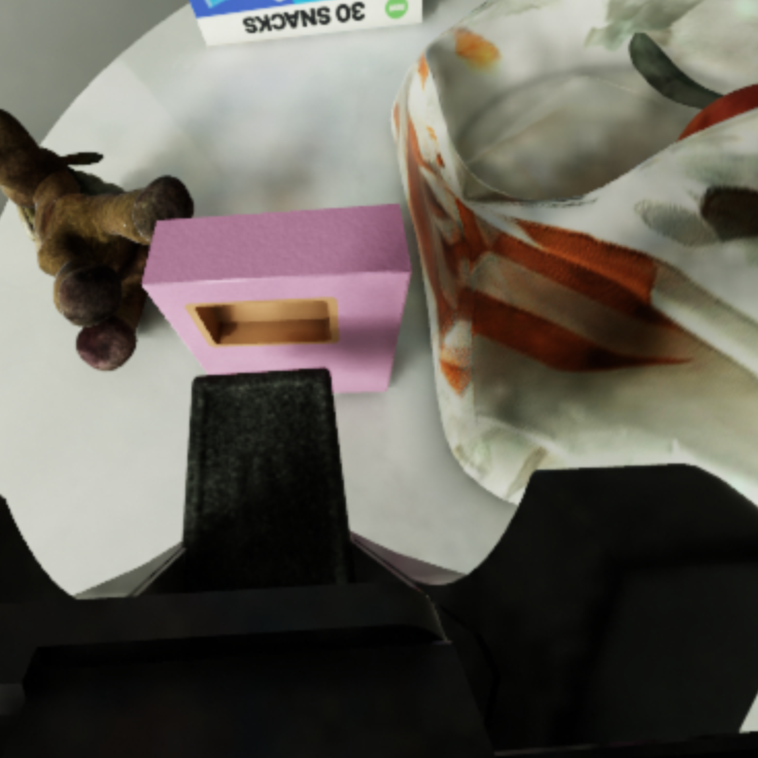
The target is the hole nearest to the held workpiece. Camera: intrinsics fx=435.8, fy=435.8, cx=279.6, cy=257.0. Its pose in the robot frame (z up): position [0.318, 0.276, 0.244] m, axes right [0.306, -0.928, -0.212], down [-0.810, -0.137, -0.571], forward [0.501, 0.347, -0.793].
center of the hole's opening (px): (266, 324)
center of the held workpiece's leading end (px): (264, 384)
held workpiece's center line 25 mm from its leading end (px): (266, 457)
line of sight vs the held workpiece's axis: 72°
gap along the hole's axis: 0.0246 m
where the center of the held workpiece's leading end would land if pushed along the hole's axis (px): (266, 324)
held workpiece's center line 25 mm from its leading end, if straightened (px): (260, 457)
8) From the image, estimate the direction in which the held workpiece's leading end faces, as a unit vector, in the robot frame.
[0.93, 0.36, 0.03]
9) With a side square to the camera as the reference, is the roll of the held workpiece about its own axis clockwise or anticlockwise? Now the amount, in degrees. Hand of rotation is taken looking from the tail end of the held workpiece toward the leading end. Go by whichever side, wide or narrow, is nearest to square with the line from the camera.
anticlockwise, 4°
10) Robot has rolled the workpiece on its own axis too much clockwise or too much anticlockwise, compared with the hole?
clockwise
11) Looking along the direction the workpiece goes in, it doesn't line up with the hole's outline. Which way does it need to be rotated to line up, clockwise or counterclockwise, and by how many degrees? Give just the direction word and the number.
counterclockwise 5
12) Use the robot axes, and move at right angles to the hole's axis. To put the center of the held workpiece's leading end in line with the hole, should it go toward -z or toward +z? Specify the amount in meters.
-z, 0.0002 m
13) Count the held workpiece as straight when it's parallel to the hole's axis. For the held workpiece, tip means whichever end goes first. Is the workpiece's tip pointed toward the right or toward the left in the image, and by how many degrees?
Toward the left, 4°
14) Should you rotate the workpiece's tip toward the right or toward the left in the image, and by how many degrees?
Toward the right, 4°
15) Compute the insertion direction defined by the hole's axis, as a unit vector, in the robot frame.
[0.96, 0.29, 0.00]
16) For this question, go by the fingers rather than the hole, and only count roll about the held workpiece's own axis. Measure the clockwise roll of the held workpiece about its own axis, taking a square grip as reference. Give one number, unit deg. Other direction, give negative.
-4
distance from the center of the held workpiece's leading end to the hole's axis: 0.0003 m
